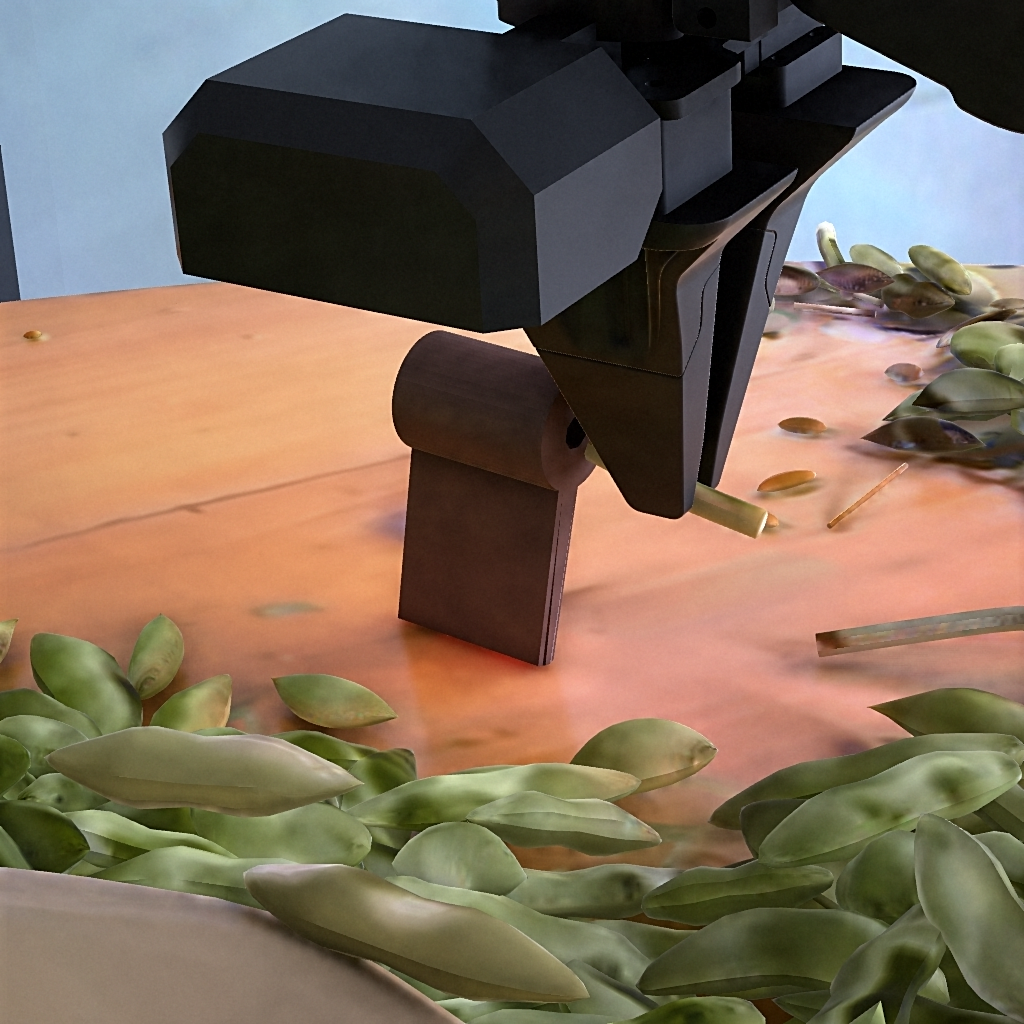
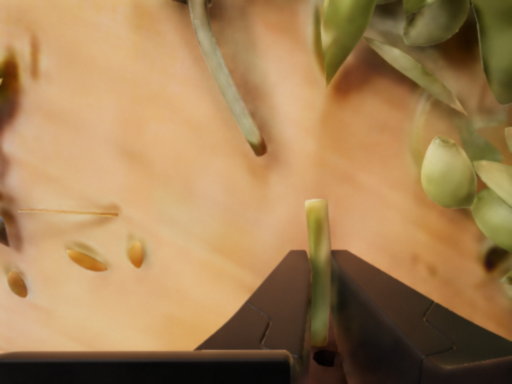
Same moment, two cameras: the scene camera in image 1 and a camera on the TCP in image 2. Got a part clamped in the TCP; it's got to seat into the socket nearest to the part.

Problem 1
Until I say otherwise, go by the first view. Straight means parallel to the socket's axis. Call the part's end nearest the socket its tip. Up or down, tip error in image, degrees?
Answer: Up 8°
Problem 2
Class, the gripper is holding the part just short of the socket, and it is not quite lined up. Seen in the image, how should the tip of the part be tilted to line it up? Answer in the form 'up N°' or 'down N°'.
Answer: down 8°
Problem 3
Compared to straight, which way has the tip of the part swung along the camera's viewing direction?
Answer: Toward the camera
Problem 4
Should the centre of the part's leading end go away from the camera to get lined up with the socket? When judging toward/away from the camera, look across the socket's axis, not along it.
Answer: no
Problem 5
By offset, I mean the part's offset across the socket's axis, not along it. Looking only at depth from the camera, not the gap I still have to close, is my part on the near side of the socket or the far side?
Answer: It's on the far side.
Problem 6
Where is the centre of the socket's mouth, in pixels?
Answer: [576, 431]
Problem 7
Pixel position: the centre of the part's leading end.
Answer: [592, 446]
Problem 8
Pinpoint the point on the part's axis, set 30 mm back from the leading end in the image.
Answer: [738, 514]
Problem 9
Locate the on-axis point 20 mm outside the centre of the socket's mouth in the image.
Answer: [672, 458]
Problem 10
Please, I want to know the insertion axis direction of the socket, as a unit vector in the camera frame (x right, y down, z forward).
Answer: [-0.81, -0.25, 0.53]
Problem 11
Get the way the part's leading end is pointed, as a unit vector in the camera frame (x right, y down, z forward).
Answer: [-0.83, -0.40, 0.38]
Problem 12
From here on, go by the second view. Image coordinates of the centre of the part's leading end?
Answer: [316, 342]
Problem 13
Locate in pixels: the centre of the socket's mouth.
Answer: [327, 358]
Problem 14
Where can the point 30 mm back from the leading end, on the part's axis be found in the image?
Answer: [316, 219]
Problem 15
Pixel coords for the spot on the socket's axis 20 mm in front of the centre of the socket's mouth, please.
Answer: [335, 282]
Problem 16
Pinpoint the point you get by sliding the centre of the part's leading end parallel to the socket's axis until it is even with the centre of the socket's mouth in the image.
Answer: [316, 348]
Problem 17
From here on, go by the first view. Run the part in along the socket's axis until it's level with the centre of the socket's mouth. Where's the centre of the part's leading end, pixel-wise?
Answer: [584, 443]
